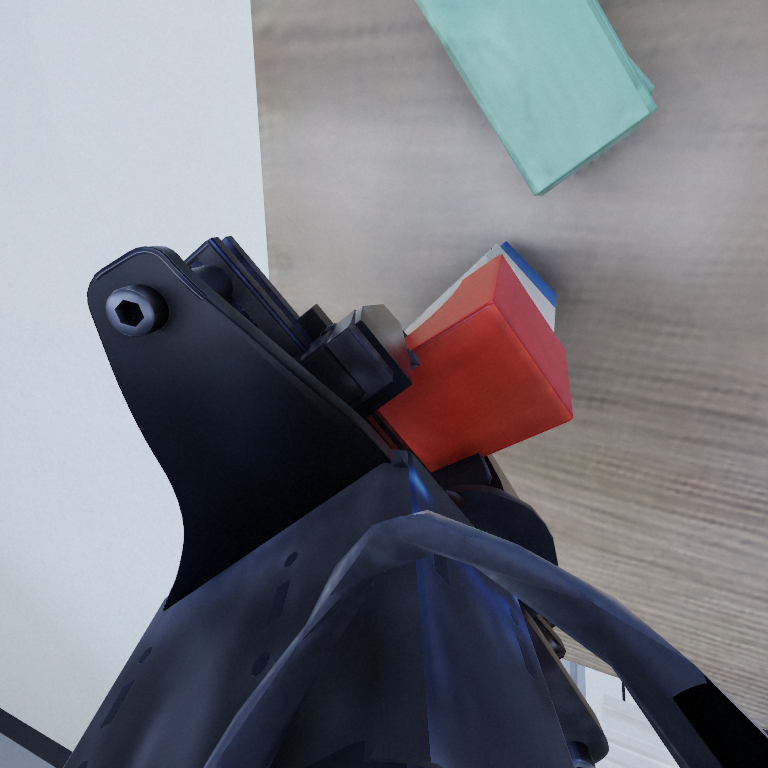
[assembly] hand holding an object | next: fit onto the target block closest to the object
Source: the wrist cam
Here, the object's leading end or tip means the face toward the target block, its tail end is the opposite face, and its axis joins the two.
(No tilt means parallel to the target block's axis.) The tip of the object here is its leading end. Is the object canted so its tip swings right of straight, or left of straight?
Left
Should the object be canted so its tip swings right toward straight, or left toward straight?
Right
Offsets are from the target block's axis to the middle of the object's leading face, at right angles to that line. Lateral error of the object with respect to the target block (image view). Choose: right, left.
Right
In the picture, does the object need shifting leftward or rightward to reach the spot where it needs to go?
It needs shifting leftward.
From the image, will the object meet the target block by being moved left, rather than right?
Yes
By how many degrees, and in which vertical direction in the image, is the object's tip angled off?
9° up
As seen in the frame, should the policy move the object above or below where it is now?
Below
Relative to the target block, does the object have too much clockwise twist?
Yes.
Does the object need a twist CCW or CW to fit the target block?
It needs a 9° twist CCW.
